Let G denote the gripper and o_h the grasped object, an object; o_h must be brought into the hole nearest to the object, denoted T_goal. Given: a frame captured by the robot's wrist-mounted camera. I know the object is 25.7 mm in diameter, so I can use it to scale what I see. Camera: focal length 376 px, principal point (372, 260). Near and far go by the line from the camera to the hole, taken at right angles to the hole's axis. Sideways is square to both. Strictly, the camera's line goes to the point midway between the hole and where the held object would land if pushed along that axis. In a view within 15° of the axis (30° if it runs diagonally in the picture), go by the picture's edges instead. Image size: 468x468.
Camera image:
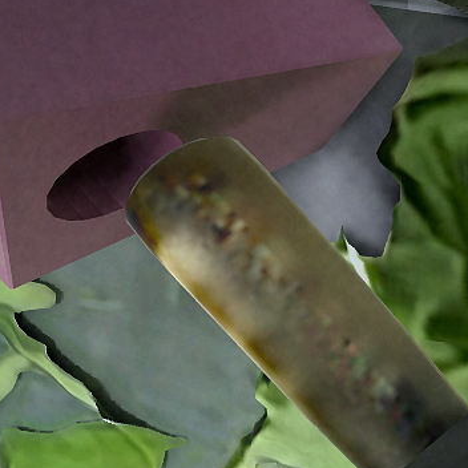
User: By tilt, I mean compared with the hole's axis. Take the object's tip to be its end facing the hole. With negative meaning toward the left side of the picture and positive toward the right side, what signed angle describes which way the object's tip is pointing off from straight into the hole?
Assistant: -2°

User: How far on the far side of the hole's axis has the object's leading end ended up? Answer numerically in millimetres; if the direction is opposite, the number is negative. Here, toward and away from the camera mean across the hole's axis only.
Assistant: -7.2

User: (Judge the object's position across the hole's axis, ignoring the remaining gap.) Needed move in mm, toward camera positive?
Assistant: -7.2 mm
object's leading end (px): (179, 174)
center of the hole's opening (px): (122, 177)
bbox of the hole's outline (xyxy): [46, 130, 182, 220]
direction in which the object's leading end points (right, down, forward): [-0.65, -0.75, -0.09]
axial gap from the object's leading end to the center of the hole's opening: 8.4 mm
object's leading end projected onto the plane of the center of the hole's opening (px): (149, 139)
